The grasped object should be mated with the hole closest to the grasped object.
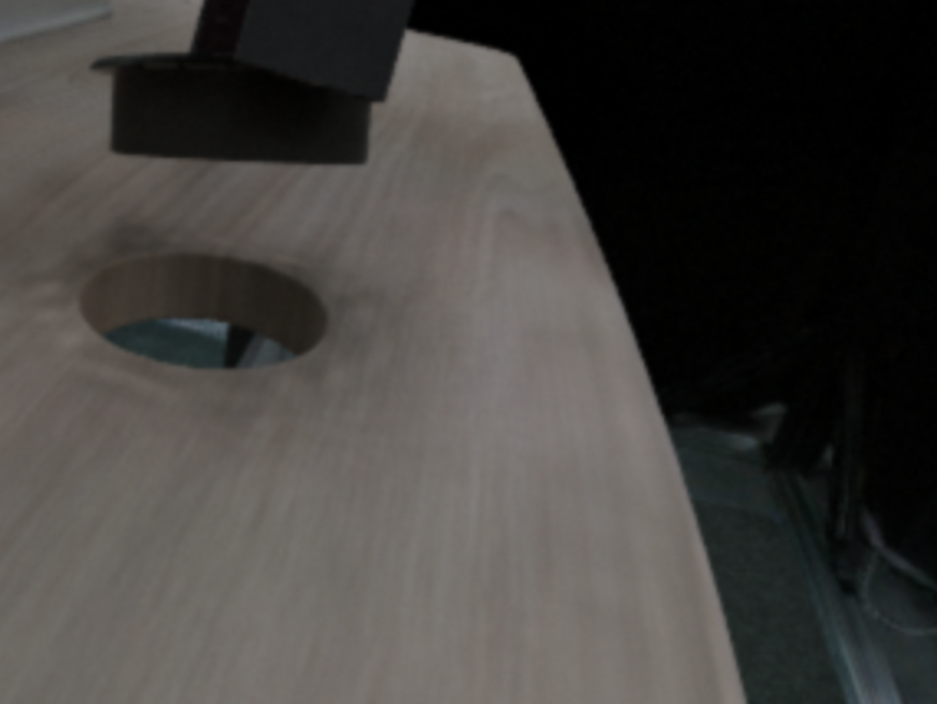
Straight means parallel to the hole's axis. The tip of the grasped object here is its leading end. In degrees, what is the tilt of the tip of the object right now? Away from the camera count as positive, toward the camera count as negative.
-14°

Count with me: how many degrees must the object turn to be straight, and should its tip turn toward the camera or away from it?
14 degrees, away from the camera.

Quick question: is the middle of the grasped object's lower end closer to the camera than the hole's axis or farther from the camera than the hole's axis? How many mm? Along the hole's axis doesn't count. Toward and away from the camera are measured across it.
farther, 0.1 mm

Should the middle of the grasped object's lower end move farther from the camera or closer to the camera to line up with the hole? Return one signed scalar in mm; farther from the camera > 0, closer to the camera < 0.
-0.1

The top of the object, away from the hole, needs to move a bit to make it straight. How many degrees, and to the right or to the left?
5° to the right

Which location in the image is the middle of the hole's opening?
(204, 301)

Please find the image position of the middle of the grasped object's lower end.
(238, 155)

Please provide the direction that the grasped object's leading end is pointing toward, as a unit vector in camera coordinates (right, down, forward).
[-0.06, 0.97, 0.25]

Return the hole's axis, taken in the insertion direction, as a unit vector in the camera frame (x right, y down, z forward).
[-0.16, 0.87, 0.47]

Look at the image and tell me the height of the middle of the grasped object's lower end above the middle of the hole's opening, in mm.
27.5 mm

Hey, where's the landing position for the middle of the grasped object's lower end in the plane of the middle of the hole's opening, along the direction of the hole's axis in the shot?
(219, 303)
